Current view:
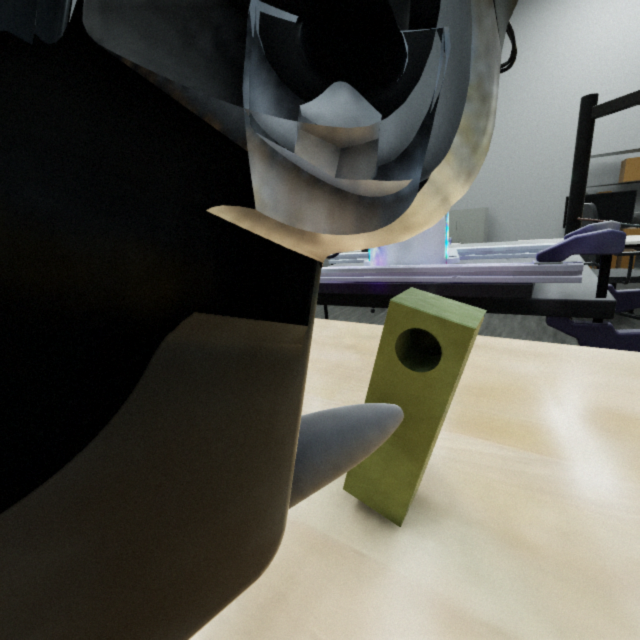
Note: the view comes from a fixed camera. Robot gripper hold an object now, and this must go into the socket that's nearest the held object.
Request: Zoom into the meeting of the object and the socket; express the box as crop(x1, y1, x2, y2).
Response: crop(250, 220, 570, 540)
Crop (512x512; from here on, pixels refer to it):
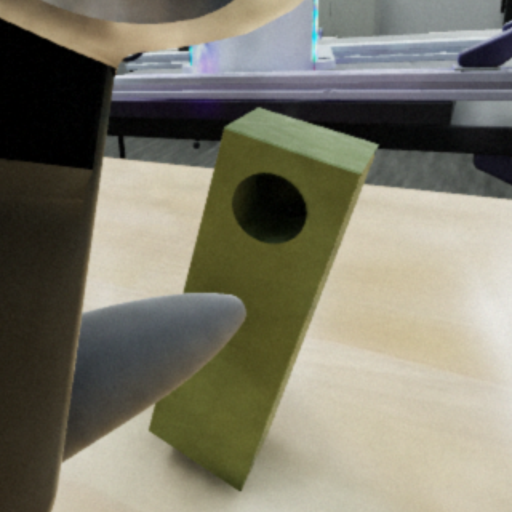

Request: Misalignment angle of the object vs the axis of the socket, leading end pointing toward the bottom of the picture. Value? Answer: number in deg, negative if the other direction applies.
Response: +20.3

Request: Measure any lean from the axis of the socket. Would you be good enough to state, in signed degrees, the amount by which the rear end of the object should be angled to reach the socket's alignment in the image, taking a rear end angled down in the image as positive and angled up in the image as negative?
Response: +20.3°

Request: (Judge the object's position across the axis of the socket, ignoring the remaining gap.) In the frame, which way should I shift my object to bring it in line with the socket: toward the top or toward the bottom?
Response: top

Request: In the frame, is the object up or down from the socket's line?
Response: It's down from the line in the frame.
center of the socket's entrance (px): (267, 208)
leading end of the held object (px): (232, 310)
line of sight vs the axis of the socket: 27.2°
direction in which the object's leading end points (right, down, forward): [0.53, 0.08, 0.84]

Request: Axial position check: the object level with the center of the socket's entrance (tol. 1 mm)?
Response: no
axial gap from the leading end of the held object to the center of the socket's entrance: 22 mm
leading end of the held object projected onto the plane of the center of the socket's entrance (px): (277, 249)
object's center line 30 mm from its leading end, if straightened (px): (122, 457)
